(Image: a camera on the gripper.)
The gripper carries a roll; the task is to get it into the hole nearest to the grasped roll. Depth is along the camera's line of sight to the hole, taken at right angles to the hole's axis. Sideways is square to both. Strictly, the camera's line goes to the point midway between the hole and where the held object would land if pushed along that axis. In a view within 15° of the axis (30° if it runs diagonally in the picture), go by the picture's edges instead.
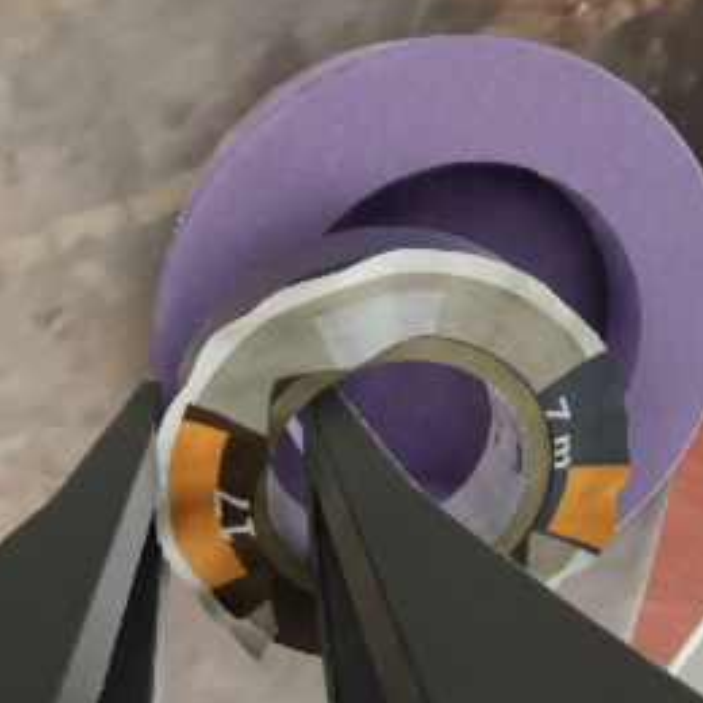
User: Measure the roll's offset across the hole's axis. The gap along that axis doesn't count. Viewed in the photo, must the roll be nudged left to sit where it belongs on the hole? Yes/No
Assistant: No
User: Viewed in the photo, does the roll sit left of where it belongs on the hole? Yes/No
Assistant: Yes
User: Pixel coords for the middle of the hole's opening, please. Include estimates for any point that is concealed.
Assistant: (467, 354)
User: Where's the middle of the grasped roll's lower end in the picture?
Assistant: (379, 428)
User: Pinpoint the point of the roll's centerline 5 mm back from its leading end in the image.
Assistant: (385, 442)
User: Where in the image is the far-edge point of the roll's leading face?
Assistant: (464, 567)
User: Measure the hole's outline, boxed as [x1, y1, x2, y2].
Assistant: [273, 161, 640, 519]
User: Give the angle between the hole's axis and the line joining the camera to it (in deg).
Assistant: 26.1 degrees
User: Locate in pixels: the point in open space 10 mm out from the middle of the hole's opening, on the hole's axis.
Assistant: (485, 376)
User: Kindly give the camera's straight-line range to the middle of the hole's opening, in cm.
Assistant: 13.6 cm
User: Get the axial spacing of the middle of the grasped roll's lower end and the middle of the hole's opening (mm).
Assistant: 12.6 mm
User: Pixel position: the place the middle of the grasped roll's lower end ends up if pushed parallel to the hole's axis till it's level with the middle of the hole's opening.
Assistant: (366, 394)
